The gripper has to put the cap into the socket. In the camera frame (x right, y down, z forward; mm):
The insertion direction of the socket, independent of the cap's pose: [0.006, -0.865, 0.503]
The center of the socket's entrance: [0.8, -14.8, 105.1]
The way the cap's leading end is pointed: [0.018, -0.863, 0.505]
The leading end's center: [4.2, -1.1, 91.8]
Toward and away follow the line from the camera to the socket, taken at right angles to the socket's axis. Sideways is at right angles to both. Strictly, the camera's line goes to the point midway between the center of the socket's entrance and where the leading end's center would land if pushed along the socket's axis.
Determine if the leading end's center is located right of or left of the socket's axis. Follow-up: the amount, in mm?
3.5 mm right
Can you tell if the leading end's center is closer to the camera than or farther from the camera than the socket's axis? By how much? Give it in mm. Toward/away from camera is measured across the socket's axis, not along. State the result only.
4.5 mm closer
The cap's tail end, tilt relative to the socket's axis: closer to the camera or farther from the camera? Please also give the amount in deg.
0°
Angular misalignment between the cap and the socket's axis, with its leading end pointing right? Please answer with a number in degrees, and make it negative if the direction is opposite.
1
